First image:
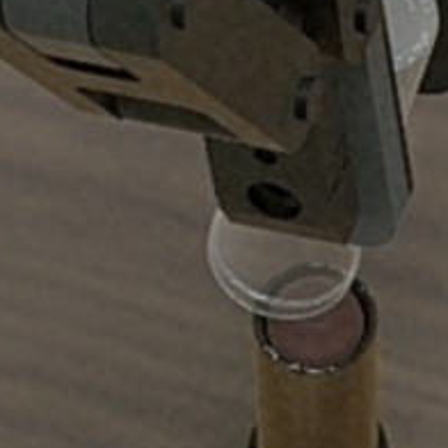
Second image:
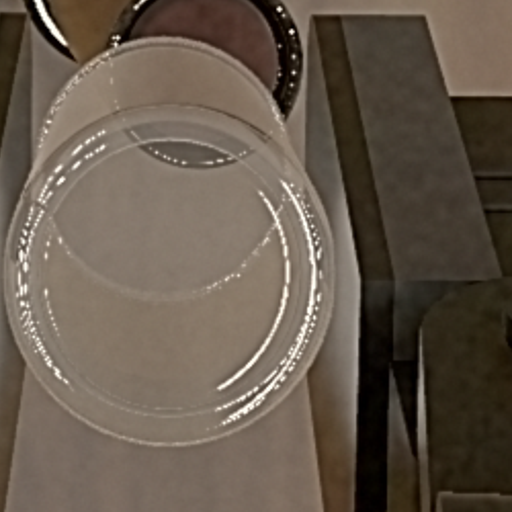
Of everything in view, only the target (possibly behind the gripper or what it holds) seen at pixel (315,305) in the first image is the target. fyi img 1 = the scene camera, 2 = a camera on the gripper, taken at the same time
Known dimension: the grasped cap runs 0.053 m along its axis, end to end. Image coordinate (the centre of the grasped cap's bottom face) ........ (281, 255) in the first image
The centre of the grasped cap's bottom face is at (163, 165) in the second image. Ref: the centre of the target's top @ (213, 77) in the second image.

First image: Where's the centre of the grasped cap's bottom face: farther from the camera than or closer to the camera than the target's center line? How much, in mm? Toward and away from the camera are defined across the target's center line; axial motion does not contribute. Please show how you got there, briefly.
The first image: leading end at (281, 255), target at (315, 305)
The second image: leading end at (163, 165), target at (213, 77)
Let g be the gap along the axis, d the offset away from the first image's camera, and s the offset to the right in the first image
s ≈ -3.9 mm
In the first image it looks 6.1 mm out along the axis: 0.43 g + 0.9 d + 0.01 s = 6.1
In the second image it looks 2.2 mm out along the axis: 0.29 g - 0.34 d - 0.9 s = 2.2
Solving: g = 2.2 mm, d = 5.8 mm
Final answer: Farther, 5.8 mm

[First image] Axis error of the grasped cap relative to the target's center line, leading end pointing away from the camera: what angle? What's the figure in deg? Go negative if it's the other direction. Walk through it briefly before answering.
Leading end at (281, 255)
10 mm back along its center line: (296, 210)
If it were straight, that would be at (280, 217)
The difference has a component of 8.0 px farther from the camera
At about 7.59 px/mm, that's 8.0 / 7.59 = 1.1 mm
Its back end leans asin(1.1 / 10) = 6° that way, so its leading end points closer to the camera
Final answer: -6
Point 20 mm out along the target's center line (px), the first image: (313, 231)
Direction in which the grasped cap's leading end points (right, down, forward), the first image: [-0.18, 0.58, 0.80]
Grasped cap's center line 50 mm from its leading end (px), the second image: (169, 268)
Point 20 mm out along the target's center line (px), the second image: (272, 146)
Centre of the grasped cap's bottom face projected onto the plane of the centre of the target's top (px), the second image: (157, 157)
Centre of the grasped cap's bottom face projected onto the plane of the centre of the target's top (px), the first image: (281, 263)
